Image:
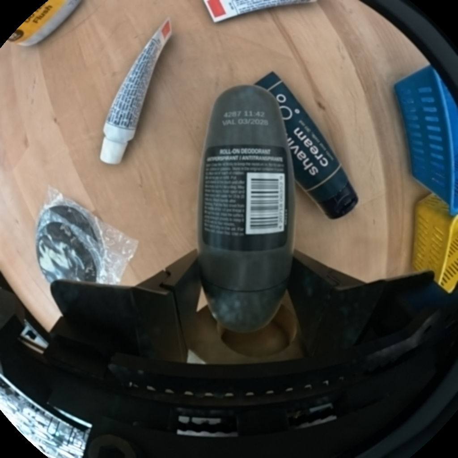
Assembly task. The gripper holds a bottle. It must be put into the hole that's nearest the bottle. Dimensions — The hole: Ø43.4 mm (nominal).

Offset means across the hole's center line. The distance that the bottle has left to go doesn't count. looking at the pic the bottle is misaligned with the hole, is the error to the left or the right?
to the left

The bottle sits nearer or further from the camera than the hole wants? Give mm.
Further, 4 mm.

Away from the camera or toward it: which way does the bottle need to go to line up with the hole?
toward

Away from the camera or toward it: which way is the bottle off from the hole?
away

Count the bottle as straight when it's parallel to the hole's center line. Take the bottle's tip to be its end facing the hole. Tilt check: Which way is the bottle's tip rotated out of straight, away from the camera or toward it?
The tip is rotated 8° toward the camera.

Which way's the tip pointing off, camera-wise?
Toward the camera.
